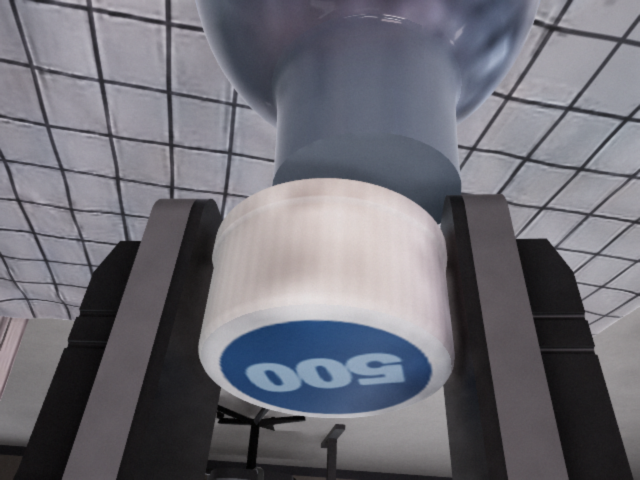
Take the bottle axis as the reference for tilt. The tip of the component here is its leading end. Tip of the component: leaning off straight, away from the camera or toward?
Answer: Away

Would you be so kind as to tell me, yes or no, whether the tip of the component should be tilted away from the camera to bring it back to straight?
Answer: No

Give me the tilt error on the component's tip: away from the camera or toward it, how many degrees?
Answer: Away from the camera, 7°

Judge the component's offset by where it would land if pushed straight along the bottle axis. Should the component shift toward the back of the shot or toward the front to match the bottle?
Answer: Toward the front

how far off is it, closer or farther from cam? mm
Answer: farther, 6 mm

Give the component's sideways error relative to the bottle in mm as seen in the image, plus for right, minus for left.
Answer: -5 mm
